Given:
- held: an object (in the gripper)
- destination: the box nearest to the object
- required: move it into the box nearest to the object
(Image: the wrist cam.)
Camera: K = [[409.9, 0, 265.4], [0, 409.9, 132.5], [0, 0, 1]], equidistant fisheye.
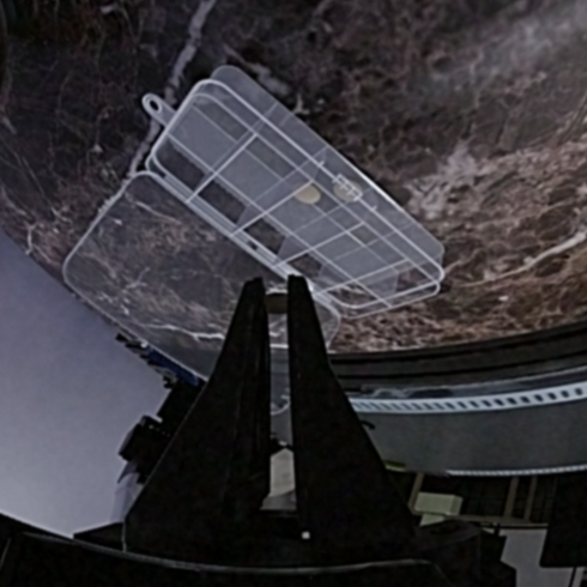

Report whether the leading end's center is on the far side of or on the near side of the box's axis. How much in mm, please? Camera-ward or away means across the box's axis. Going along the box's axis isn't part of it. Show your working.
Leading end at [278, 295], box at [312, 217]
Gap along the axis ≈ 35.1 mm
Pushed straight in, it lands at [311, 218]
Its miss has a component of 0.6 px to the far side
Scale that way ≈ 1.63 px/mm
Offset = 0.6 / 1.63 = 0.4 mm
Answer: 0.4 mm to the far side

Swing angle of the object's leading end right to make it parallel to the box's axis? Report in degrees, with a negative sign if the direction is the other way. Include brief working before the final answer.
Leading end at [278, 295]
10 mm back along its center line: [278, 323]
If it were straight, that would be at [266, 321]
The difference has a component of 12.0 px right
At about 3.19 px/mm, that's 12.0 / 3.19 = 3.8 mm
Its tail end leans asin(3.8 / 10) = 22° that way, so its leading end points left
Answer: +22

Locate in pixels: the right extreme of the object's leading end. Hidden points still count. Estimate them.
[296, 296]

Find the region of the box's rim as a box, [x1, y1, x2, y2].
[266, 181, 362, 247]

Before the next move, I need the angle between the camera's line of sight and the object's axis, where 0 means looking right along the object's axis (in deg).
66
